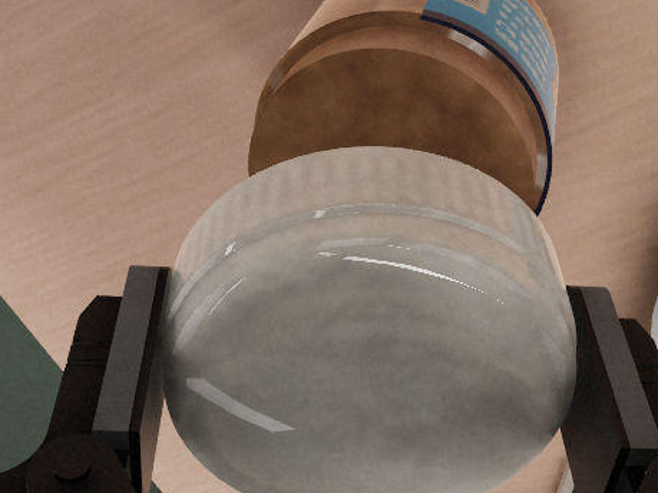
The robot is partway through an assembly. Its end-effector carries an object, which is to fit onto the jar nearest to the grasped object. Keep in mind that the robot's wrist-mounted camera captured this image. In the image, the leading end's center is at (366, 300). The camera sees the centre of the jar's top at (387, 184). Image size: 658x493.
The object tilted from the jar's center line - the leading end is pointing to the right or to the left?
Left
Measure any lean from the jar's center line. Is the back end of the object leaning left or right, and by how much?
Right, 15.6°
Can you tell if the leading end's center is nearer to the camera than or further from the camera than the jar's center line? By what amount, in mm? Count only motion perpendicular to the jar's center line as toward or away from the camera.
2 mm further
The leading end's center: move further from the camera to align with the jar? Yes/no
No
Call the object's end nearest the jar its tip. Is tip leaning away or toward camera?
toward
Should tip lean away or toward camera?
away
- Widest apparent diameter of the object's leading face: 388 px
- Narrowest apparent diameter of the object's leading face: 279 px
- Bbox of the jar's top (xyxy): [247, 48, 534, 304]
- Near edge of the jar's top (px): (433, 56)
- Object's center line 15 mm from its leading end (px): (369, 364)
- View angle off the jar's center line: 30.5°
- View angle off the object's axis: 44.8°
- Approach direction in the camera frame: [0.21, -0.43, 0.88]
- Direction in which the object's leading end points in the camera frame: [-0.03, -0.58, 0.82]
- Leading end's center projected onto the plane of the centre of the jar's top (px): (401, 199)
